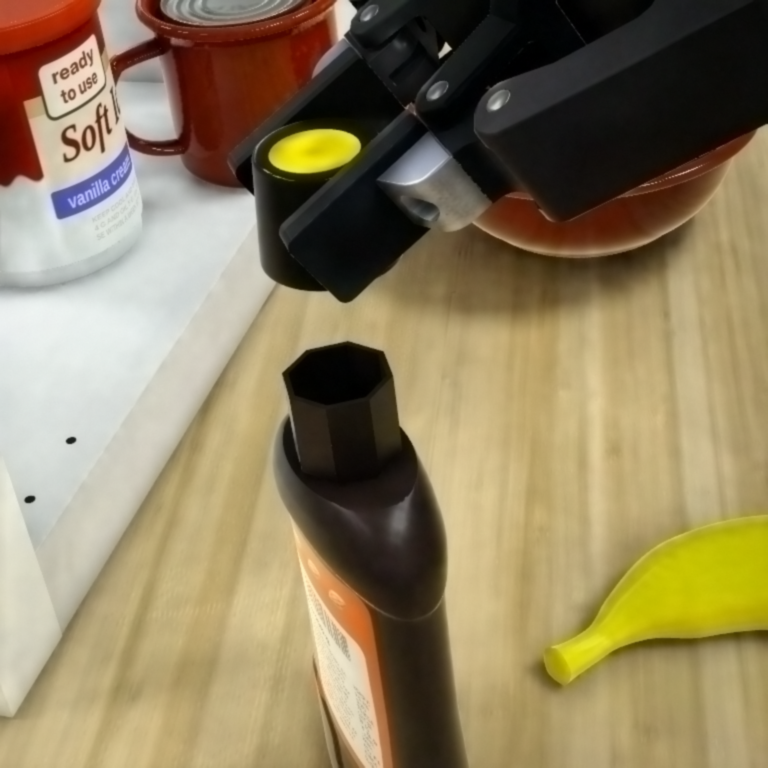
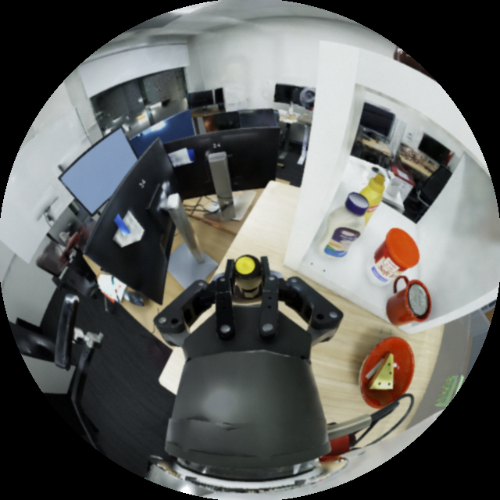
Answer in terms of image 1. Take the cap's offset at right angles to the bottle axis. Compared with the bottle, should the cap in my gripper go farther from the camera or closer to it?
It should go closer to the camera.
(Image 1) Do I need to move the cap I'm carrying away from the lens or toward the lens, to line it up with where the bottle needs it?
I need to move it toward the lens.
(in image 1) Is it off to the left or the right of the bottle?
right
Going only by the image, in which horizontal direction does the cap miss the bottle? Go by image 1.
Rightward
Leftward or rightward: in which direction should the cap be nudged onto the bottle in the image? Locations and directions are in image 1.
Leftward
